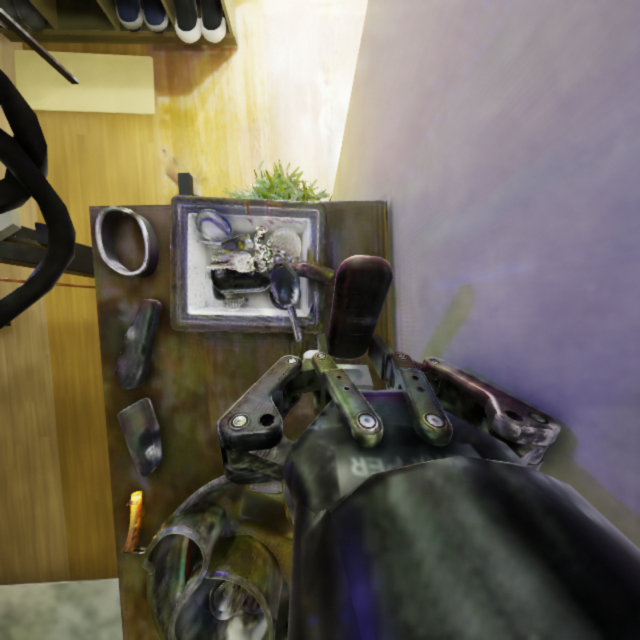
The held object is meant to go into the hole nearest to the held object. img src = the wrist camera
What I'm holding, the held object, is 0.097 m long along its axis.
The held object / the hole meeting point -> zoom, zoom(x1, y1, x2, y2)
zoom(190, 230, 390, 430)
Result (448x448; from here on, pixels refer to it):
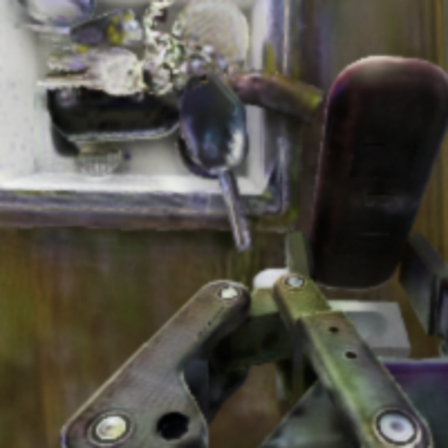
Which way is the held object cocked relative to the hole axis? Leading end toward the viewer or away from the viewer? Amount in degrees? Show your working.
Leading end at (347, 282)
50 mm back along its center line: (369, 192)
If it were straight, that would be at (365, 180)
The difference has a component of 10.3 px toward the viewer
At about 1.53 px/mm, that's 10.3 / 1.53 = 6.7 mm
Its tail end leans asin(6.7 / 50) = 8° that way, so its leading end points away from the viewer
Final answer: away, 8°
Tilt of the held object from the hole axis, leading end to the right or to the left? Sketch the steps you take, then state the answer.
Leading end at (347, 282)
50 mm back along its center line: (369, 192)
If it were straight, that would be at (365, 180)
The difference has a component of 6.0 px to the right
At about 2.94 px/mm, that's 6.0 / 2.94 = 2.0 mm
Its tail end leans asin(2.0 / 50) = 2° that way, so its leading end points to the left
Final answer: left
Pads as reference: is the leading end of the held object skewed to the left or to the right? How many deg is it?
left, 1°
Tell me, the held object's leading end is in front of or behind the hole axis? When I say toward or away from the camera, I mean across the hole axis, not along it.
in front
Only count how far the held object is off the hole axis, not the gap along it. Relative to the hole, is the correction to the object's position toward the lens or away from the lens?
Away from the lens
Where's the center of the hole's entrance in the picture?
(346, 323)
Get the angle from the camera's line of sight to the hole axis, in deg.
41°
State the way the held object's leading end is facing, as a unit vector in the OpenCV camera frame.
[-0.06, 0.73, 0.68]
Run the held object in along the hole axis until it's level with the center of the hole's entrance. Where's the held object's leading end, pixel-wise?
(339, 327)
